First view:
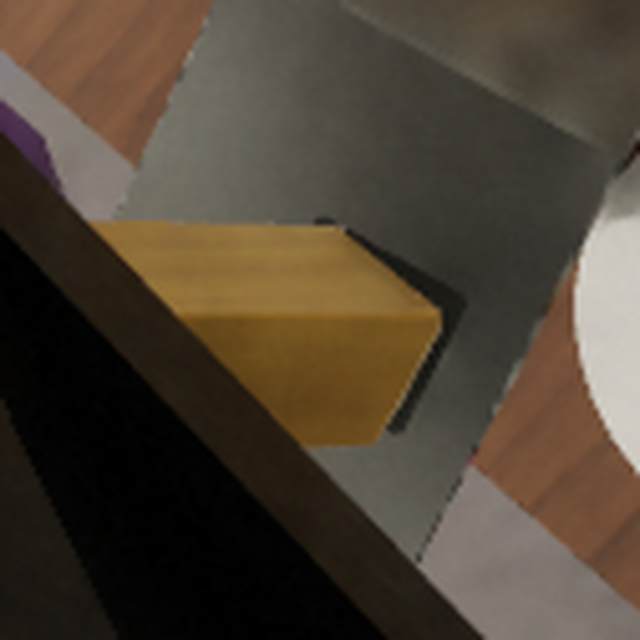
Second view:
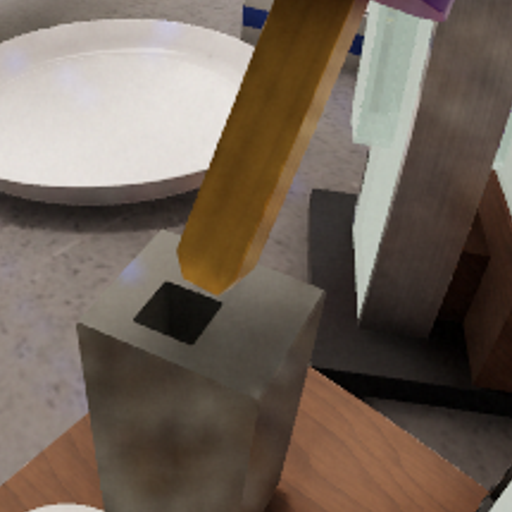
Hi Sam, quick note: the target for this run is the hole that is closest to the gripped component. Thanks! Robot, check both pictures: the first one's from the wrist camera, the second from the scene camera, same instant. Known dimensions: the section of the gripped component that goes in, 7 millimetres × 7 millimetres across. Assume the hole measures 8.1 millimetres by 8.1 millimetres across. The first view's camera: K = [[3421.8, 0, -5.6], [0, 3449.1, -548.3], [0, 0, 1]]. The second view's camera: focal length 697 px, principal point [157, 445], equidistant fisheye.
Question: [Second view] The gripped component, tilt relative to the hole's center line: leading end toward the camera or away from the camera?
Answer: Toward

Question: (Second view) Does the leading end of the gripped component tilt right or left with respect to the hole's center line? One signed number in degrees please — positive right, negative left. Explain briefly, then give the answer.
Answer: Leading end at [206, 283]
30 mm back along its center line: [315, 18]
If it were straight, that would be at [219, 17]
The difference has a component of 107.3 px right
At about 11.44 px/mm, that's 107.3 / 11.44 = 9.4 mm
Its back end leans asin(9.4 / 30) = 18° that way, so its leading end points left
Answer: -18

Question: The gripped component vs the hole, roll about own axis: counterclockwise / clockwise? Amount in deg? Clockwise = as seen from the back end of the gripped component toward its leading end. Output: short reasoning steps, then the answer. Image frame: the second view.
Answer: Across its leading end, its midline runs from [183, 272] to [229, 296]
Matched to the hole, that would run from [184, 272] to [229, 296]
So it's rolled about 1° counterclockwise
Answer: Counterclockwise, 1°

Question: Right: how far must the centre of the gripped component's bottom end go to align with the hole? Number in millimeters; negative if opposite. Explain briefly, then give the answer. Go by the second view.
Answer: Leading end at [206, 283], hole at [178, 311]
Gap along the axis ≈ 8.0 mm
Pushed straight in, it lands at [203, 334]
Its miss has a component of 26.2 px right
Scale that way ≈ 8.53 px/mm
Offset = 26.2 / 8.53 = 3.1 mm
Answer: -3.1

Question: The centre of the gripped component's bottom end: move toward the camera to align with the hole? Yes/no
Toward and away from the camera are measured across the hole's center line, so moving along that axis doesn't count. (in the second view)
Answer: No
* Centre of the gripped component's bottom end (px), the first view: [389, 333]
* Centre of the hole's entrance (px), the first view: [359, 325]
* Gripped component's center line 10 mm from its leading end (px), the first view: [259, 336]
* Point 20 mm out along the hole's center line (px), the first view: [243, 504]
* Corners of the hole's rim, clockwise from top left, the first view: [318, 212], [470, 298], [401, 437], [252, 351]
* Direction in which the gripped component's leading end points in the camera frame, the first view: [0.64, 0.18, 0.74]
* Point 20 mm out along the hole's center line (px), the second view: [180, 171]
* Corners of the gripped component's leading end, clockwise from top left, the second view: [173, 277], [193, 266], [238, 289], [220, 302]
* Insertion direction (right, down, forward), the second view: [0.01, 0.56, 0.83]
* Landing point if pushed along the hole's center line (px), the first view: [429, 269]

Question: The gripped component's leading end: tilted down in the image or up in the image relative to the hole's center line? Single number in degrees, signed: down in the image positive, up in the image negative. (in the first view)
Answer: +17
